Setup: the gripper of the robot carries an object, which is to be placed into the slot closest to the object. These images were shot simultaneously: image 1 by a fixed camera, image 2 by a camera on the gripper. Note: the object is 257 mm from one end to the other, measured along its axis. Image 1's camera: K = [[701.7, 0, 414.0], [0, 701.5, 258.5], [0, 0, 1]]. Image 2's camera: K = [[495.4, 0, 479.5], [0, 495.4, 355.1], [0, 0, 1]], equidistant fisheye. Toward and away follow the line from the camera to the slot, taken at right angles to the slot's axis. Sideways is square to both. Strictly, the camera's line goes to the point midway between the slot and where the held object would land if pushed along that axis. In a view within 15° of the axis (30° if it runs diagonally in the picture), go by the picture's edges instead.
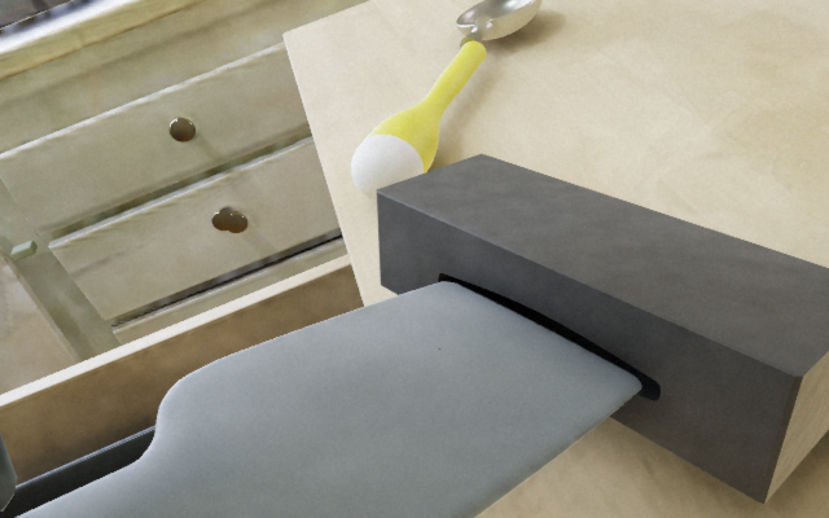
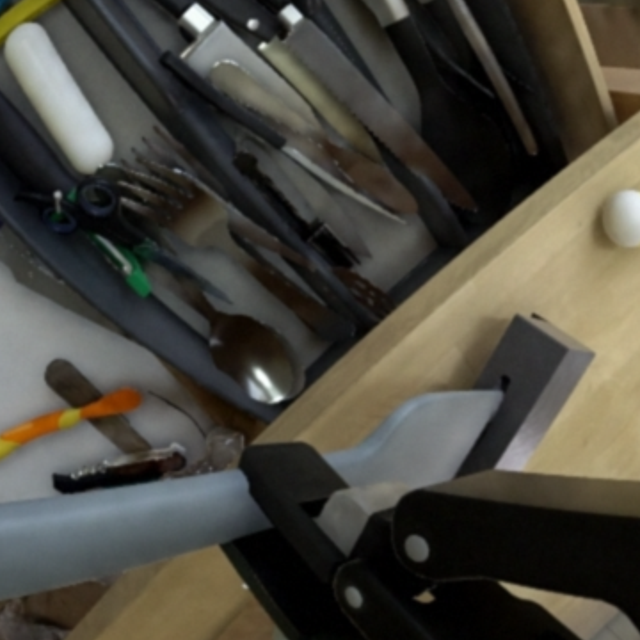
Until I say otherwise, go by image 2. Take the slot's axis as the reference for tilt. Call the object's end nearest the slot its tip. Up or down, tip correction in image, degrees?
Down 2°
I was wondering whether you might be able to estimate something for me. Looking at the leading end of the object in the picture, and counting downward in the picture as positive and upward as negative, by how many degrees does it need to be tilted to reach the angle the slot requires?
+2°
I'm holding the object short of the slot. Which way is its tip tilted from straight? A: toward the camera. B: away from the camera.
B
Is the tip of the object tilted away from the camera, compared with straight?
Yes
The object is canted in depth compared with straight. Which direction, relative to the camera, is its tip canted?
Away from the camera
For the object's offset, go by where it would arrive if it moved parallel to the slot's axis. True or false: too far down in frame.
True
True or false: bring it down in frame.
False
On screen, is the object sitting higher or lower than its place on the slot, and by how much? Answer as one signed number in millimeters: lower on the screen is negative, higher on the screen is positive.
-3.1 mm
